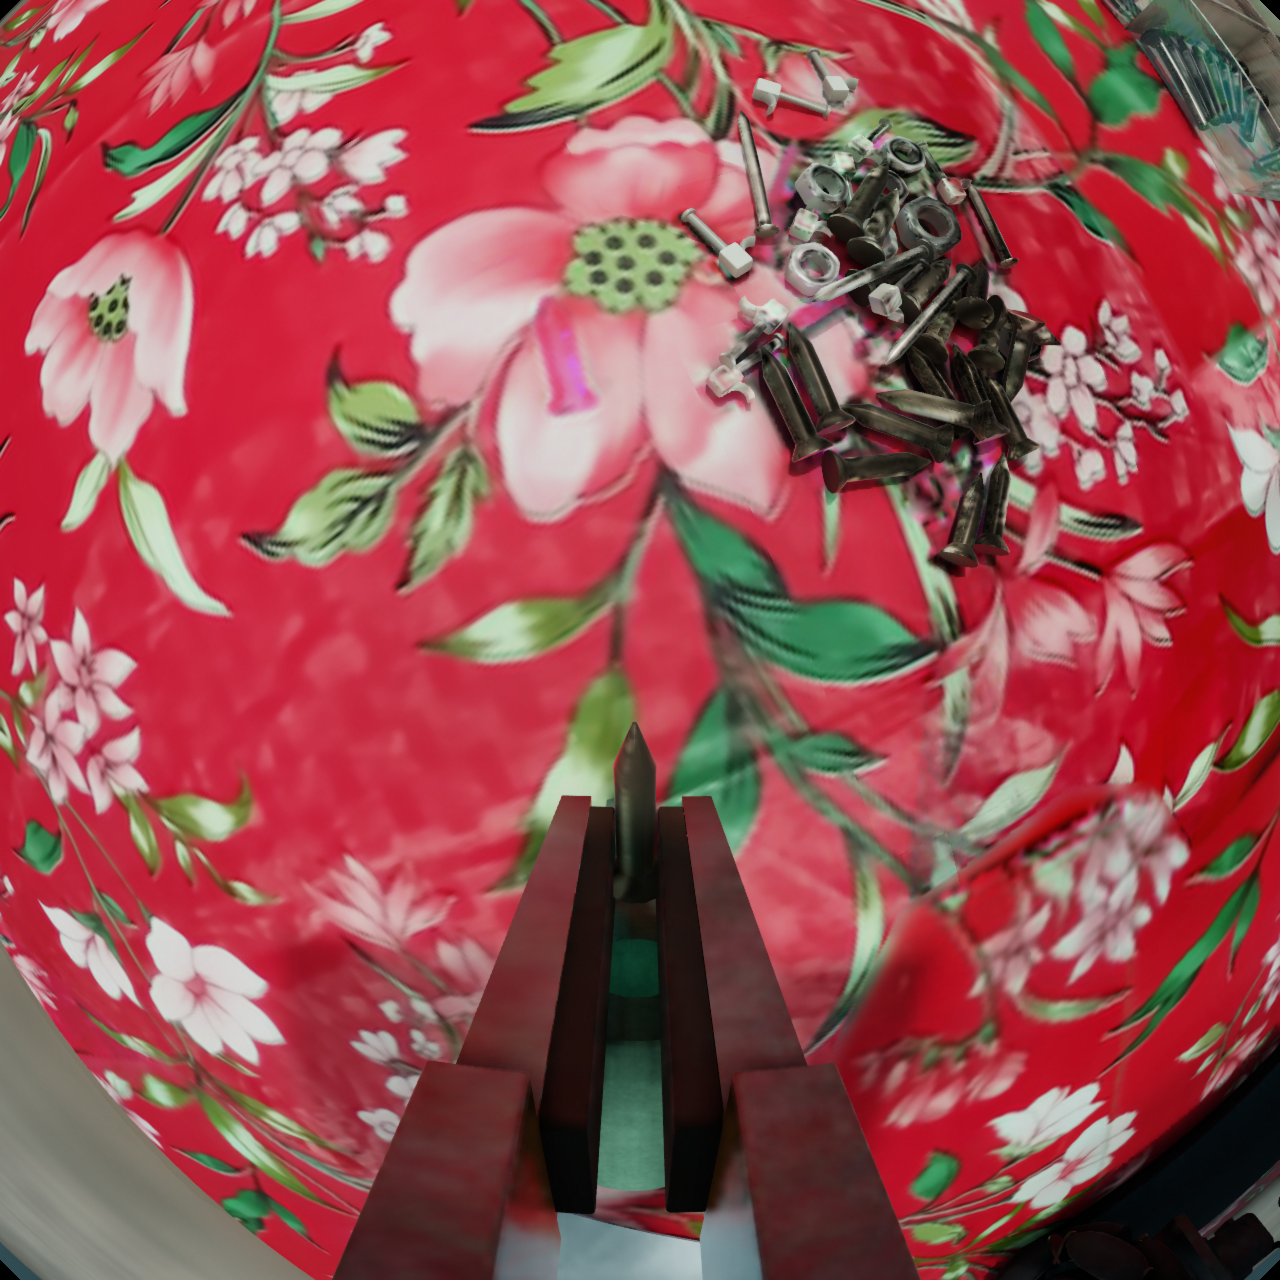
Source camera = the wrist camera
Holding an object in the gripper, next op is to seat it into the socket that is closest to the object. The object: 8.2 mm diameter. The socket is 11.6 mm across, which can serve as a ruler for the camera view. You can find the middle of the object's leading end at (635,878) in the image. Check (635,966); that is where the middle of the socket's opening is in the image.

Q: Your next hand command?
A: Tilt the object's back end 20° away from the camera, pivoting on its leading end. Shift the object 9 mm toward the camera. Then push it straight in.
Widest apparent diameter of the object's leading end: 65 px
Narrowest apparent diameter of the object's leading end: 48 px
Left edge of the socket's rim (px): (586,965)
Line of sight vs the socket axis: 52°
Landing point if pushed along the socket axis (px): (635,923)
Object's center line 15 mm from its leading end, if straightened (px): (637,767)
